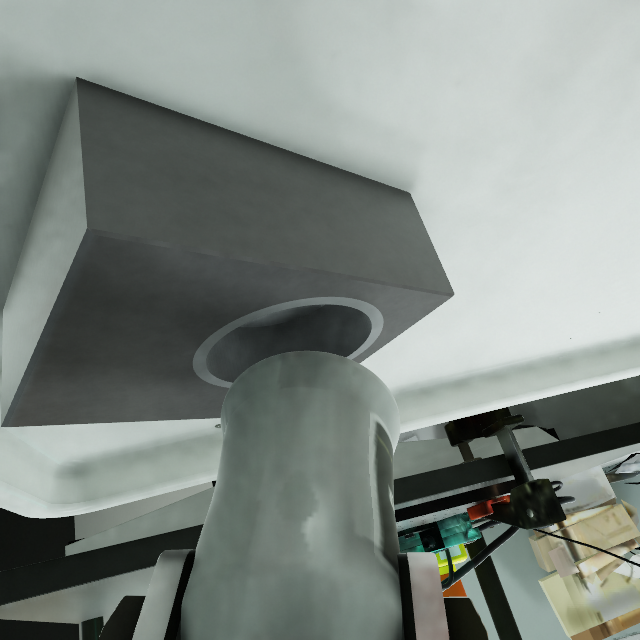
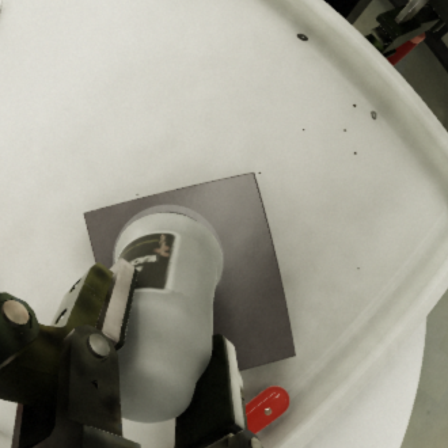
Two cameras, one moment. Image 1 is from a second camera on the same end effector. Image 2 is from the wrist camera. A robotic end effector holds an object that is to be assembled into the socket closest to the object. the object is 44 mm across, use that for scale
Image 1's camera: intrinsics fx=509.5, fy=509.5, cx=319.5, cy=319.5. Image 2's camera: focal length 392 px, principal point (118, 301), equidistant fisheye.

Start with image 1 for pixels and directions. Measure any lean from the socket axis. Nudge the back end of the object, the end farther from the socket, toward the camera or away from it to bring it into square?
Away from it
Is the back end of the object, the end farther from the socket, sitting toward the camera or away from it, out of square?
Toward the camera
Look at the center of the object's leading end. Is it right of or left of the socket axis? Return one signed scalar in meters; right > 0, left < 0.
0.000
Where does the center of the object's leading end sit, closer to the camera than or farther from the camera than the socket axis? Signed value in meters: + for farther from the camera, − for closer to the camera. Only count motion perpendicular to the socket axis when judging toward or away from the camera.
-0.001
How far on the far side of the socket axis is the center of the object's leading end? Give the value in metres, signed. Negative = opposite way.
-0.001
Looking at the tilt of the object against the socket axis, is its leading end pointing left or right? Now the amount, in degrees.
Right, 13°
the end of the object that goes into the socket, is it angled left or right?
right
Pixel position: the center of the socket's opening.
(291, 349)
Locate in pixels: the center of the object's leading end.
(310, 420)
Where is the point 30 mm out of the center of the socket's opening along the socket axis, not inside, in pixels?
(319, 458)
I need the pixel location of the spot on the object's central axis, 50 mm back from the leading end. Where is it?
(293, 628)
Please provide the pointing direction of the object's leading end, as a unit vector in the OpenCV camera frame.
[0.04, -0.53, 0.85]
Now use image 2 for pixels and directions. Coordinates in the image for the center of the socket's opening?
(168, 260)
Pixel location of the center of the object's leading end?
(168, 259)
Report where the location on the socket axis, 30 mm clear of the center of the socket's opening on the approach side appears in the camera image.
(171, 258)
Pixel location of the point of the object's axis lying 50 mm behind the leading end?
(151, 347)
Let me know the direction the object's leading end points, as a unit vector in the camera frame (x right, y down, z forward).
[0.21, -0.63, 0.75]
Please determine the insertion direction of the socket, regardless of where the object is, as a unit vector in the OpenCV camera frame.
[0.09, -0.08, 0.99]
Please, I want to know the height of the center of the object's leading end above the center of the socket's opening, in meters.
0.021 m
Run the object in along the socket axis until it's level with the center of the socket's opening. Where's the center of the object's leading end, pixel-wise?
(167, 261)
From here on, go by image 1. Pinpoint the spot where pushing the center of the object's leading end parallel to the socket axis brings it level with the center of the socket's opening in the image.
(291, 347)
